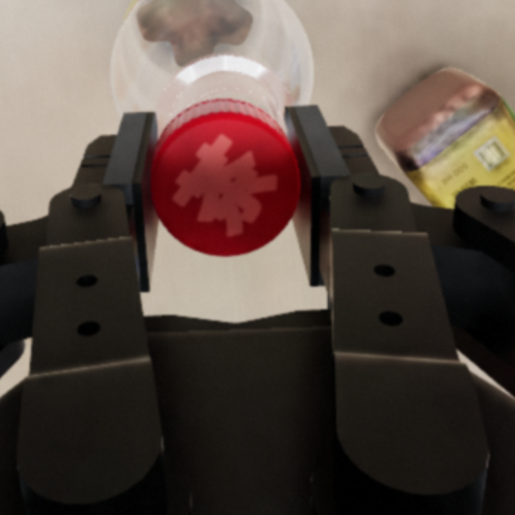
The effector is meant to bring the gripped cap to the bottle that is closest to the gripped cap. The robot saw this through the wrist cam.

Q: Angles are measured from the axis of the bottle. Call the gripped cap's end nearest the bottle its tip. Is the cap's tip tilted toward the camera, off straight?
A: No.

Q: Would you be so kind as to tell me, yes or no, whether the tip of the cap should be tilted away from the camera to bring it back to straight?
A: No

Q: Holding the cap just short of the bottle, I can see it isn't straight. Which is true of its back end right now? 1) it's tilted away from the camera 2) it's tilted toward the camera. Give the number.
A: 2

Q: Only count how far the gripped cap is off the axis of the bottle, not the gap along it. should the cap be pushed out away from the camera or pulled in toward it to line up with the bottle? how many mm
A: pulled in toward the camera, 4 mm

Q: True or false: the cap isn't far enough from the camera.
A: False

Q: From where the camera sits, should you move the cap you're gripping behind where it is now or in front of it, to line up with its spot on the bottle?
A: In front

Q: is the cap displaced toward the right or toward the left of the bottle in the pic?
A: toward the left
